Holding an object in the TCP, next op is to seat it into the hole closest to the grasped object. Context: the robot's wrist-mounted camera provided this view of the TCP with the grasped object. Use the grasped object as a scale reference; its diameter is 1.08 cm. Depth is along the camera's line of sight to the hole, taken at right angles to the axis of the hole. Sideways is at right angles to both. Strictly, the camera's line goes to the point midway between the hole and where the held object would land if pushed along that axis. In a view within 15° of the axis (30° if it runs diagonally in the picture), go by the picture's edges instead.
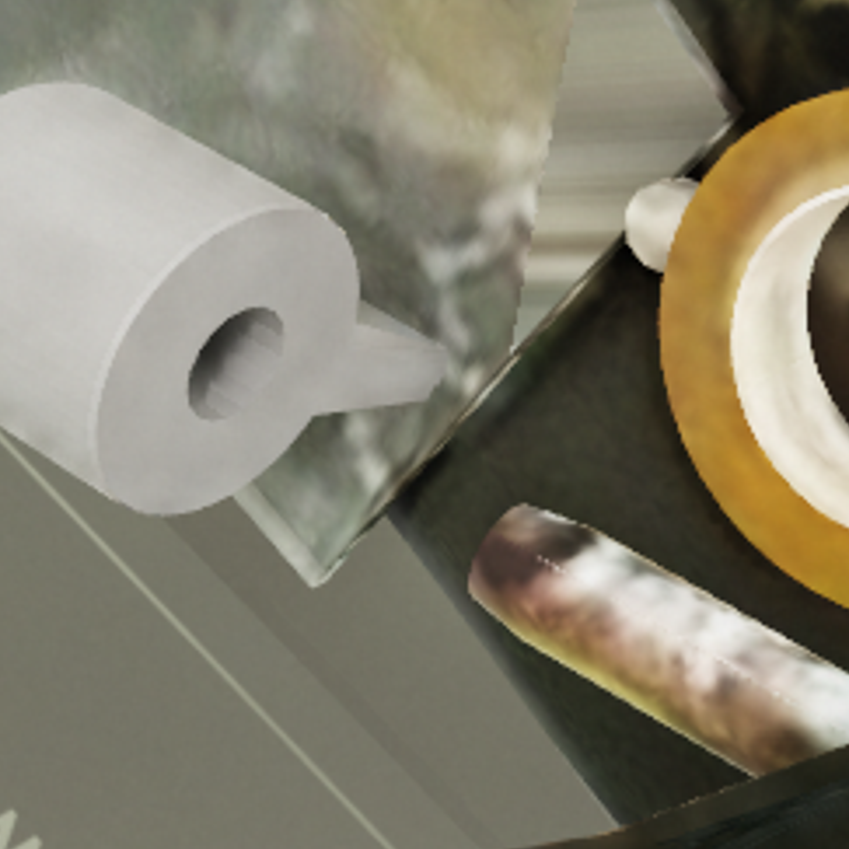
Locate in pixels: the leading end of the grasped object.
(502, 551)
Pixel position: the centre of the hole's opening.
(237, 363)
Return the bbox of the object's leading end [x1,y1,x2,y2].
[466, 502, 537, 601]
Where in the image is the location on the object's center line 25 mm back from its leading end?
(749, 695)
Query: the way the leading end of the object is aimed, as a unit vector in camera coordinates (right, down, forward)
[-0.85, -0.42, 0.31]
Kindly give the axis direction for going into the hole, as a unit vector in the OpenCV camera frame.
[-0.84, -0.44, 0.31]
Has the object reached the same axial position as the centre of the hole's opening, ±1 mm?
No
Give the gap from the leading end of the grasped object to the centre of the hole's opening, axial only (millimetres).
35 mm
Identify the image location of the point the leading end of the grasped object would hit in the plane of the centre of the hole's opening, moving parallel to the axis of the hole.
(202, 368)
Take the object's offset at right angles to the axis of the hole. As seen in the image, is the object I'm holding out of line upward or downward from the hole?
downward
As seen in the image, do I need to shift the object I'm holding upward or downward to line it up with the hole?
upward
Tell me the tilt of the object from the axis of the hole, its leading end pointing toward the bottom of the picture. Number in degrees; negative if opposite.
1
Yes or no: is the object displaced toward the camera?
Yes
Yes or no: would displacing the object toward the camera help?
No
